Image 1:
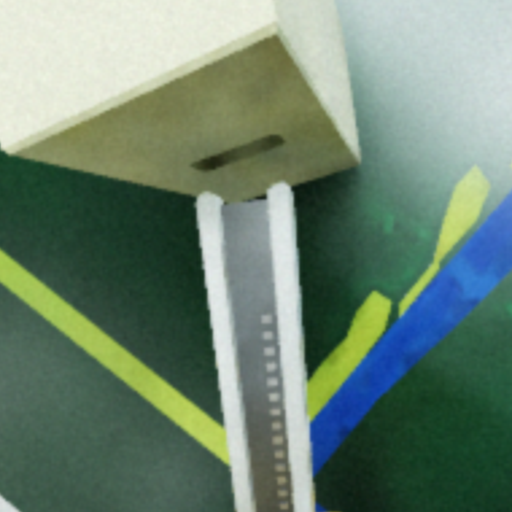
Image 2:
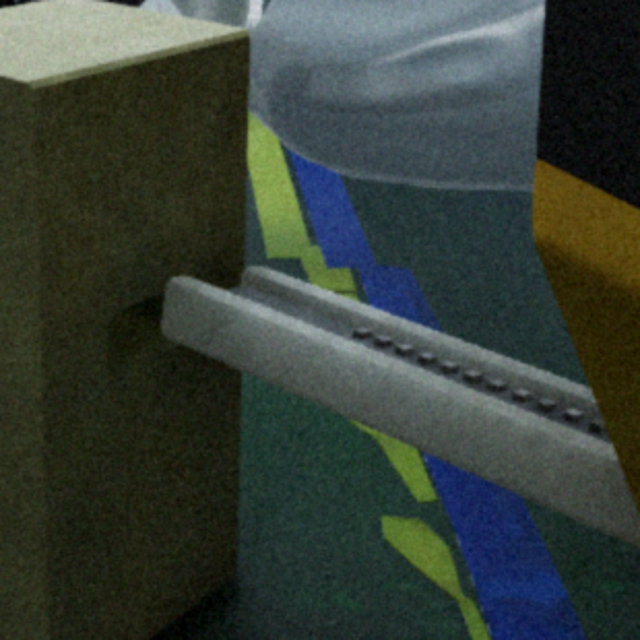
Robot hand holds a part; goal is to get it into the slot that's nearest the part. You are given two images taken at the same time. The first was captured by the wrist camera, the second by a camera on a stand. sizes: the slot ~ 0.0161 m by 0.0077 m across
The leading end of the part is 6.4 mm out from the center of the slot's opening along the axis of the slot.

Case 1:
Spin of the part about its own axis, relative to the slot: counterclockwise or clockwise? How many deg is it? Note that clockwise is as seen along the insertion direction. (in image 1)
Clockwise, 10 degrees

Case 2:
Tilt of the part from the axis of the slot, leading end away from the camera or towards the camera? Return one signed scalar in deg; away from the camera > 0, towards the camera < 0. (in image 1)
-1

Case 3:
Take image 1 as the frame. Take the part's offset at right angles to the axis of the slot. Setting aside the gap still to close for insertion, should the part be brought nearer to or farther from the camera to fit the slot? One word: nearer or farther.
farther

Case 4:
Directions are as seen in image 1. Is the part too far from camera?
No

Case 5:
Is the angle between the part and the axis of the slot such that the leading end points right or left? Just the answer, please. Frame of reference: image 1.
Right

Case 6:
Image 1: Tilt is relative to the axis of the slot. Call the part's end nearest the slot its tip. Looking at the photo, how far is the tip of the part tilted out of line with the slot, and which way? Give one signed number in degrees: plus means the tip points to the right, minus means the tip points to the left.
7°
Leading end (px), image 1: (244, 189)
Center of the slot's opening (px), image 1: (237, 154)
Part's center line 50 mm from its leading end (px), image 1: (272, 469)
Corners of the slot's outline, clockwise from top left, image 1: (186, 165), (276, 132), (288, 143), (205, 172)
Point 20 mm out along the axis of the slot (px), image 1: (263, 275)
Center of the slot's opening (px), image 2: (156, 325)
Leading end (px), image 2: (208, 297)
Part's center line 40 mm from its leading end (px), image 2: (504, 418)
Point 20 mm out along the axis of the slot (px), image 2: (298, 376)
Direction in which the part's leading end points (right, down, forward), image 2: [-0.74, -0.23, 0.63]
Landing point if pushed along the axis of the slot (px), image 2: (164, 283)
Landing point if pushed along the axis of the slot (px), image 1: (234, 145)

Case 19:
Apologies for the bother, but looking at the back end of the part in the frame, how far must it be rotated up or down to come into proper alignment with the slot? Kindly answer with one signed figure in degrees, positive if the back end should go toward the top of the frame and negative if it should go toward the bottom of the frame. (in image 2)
+3°
